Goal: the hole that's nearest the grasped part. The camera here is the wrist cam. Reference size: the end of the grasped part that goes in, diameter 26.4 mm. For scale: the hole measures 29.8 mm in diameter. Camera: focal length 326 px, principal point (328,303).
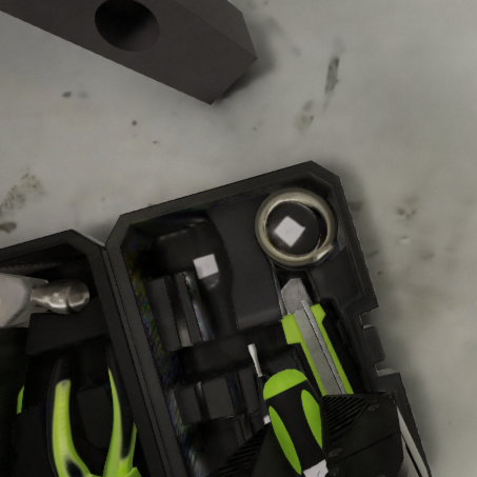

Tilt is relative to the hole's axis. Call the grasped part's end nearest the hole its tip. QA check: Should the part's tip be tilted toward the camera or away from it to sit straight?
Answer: The tip should be tilted 10° toward the camera.
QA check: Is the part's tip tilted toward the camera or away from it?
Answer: The tip is tilted 10° away from the camera.
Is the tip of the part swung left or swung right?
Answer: It's swung left.
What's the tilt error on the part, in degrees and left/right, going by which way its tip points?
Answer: 4° left
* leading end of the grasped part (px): (278,372)
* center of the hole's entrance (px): (128,26)
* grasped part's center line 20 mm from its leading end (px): (294,408)
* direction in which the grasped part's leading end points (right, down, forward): [-0.43, -0.89, 0.17]
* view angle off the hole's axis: 45°
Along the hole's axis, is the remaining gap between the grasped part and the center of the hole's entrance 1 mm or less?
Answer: no
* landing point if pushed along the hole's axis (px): (159,20)
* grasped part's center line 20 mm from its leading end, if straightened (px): (291,409)
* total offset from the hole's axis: 16 mm
